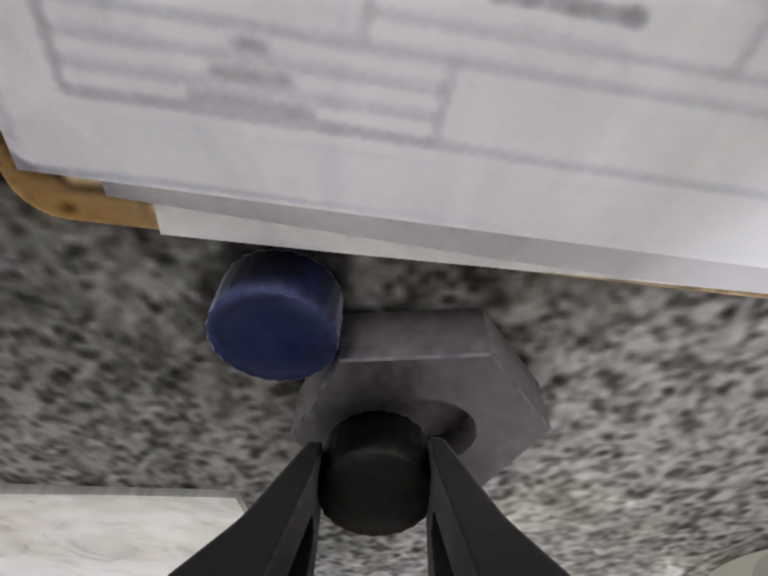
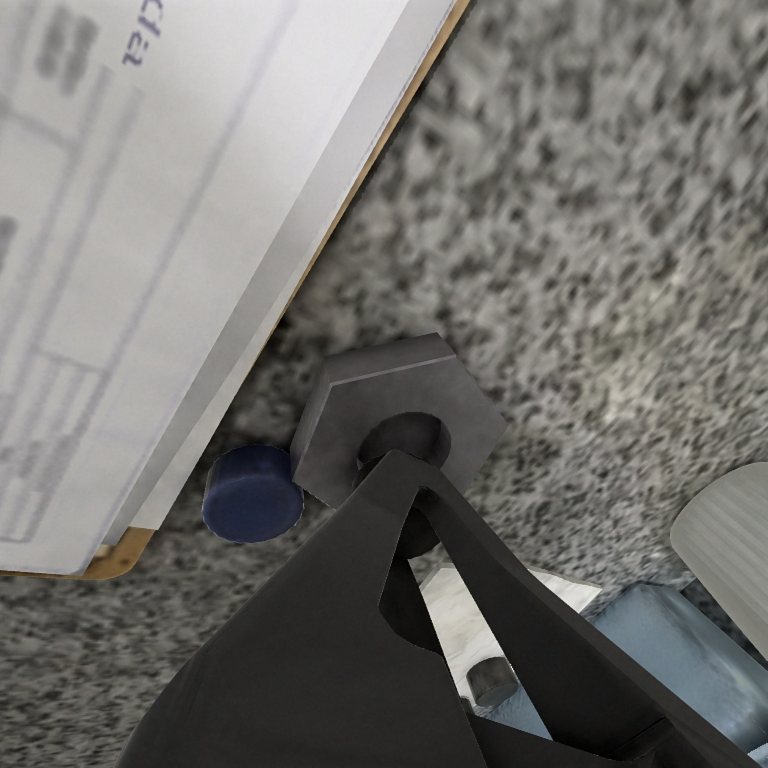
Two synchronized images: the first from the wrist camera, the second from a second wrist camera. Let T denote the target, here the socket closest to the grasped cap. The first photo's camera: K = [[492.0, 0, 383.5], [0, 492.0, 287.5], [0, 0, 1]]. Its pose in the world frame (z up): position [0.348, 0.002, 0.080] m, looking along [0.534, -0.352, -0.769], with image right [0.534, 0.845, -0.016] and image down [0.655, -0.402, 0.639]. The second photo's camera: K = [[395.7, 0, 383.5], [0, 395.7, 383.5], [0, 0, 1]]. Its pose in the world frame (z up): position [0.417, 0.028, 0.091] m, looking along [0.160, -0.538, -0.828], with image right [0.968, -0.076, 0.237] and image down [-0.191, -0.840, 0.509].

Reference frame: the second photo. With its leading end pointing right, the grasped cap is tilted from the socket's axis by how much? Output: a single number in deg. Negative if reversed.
+11
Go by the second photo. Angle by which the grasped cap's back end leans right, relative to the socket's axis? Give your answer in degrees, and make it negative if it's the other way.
-11
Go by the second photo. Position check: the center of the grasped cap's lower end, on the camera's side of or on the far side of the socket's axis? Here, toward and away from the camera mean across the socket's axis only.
Far side
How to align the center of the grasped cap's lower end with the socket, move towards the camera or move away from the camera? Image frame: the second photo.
Towards
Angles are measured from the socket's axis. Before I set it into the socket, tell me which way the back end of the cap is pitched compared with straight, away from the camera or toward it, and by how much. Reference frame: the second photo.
Toward the camera by 11°
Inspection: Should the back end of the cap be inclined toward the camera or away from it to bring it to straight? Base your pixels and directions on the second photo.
The back end should be inclined 11° away from the camera.
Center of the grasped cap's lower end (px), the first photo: [376, 451]
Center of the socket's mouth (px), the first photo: [418, 434]
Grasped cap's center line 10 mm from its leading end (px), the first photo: [375, 485]
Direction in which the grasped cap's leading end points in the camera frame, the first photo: [0.01, -0.41, 0.91]
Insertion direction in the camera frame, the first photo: [0.02, -0.64, 0.77]
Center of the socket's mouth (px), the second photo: [405, 453]
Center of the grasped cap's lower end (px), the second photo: [396, 489]
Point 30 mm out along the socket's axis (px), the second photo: [446, 548]
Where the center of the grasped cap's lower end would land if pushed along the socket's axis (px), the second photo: [393, 480]
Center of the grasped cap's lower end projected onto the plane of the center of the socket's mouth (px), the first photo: [377, 437]
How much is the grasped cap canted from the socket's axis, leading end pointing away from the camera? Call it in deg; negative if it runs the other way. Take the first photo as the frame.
+16
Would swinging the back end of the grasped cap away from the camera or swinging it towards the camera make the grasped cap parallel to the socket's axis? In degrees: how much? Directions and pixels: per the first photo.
16 degrees away
